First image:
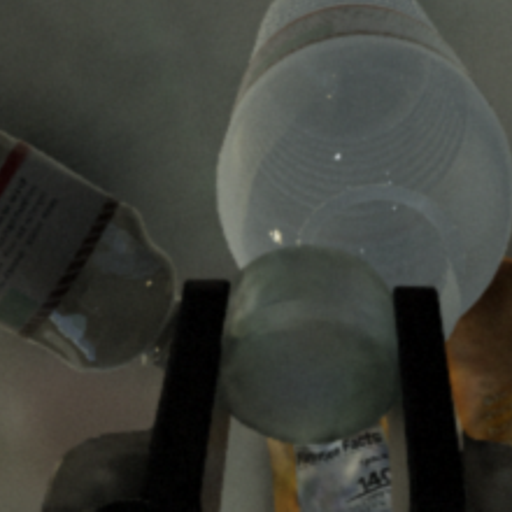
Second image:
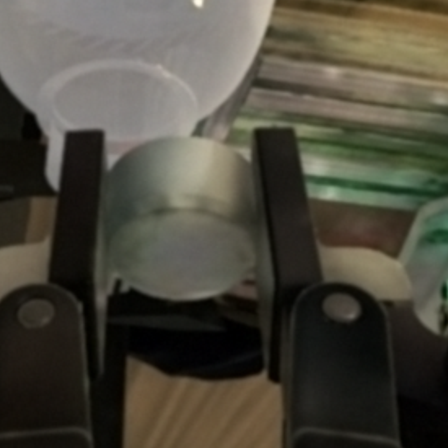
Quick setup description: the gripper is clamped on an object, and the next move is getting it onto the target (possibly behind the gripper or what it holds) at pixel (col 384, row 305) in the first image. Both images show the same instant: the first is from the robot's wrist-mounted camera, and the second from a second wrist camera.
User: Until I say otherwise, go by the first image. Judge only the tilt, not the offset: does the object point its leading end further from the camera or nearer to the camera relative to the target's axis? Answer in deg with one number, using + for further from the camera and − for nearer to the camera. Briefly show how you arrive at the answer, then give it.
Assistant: If it were straight, the object would be seen about 30° from end-on
It's seen about 39° from end-on
Its back end leans 39 - 30 = 9° further from the camera, so its leading end points nearer to the camera
Answer: -9

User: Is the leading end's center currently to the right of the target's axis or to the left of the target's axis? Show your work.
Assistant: Leading end at (308, 317), target at (384, 305)
Gap along the axis ≈ 3.7 mm
Pushed straight on, it lands at (308, 305)
Its miss has a component of 76.0 px to the left
Scale that way ≈ 6.31 px/mm
Offset = 76.0 / 6.31 = 12.0 mm
Answer: Left
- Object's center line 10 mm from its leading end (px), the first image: (308, 362)
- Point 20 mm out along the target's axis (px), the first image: (395, 378)
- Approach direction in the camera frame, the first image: [0.00, -0.31, 0.95]
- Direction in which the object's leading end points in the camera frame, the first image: [-0.01, -0.46, 0.89]
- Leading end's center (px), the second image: (182, 191)
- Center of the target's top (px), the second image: (113, 174)
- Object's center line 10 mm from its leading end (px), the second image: (182, 236)
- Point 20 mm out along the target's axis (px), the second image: (109, 276)
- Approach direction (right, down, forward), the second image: [0.03, -0.80, 0.59]
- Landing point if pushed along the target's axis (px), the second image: (182, 174)
